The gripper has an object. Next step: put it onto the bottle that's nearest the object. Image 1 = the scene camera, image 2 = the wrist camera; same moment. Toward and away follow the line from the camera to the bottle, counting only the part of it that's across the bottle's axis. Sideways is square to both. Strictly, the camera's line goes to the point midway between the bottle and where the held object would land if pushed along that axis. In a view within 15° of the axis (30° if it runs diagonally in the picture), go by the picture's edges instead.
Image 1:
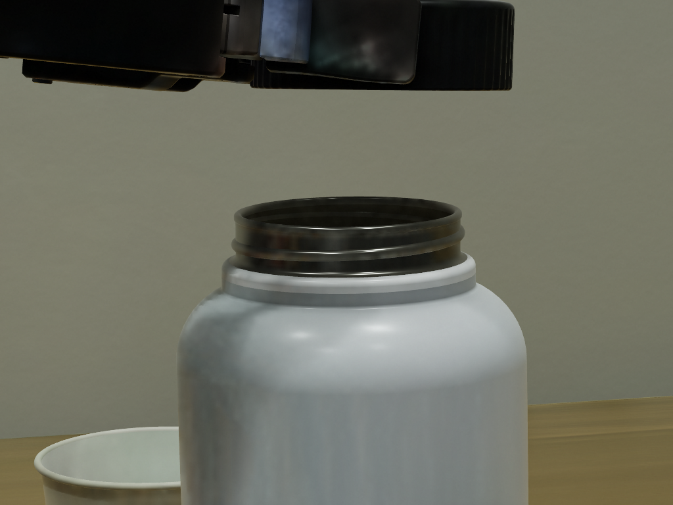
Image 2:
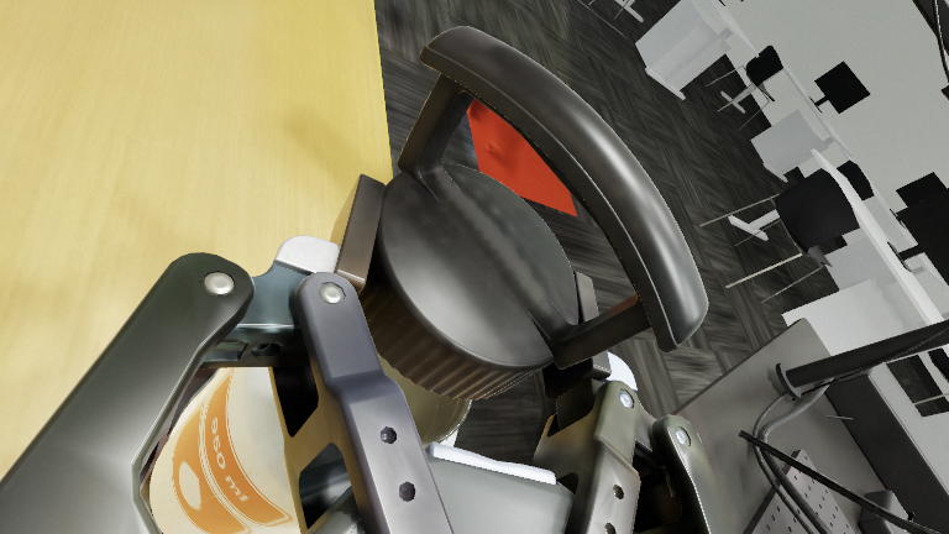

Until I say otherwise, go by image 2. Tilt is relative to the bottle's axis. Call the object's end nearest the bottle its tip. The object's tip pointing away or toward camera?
away
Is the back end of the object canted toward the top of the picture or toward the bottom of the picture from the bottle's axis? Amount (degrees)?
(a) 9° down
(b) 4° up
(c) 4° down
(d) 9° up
b
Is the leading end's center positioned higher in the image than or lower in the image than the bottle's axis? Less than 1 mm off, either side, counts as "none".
higher
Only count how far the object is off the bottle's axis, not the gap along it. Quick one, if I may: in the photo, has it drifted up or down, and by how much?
Up, 10 mm
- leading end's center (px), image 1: (380, 89)
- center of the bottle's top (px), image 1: (347, 211)
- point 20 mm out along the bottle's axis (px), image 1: (347, 134)
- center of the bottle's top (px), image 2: (410, 358)
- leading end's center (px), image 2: (449, 293)
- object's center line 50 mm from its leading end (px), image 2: (553, 195)
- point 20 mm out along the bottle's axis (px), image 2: (442, 337)
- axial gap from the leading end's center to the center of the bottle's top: 31 mm
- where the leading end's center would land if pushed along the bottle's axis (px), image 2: (398, 331)
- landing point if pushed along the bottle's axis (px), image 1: (381, 207)
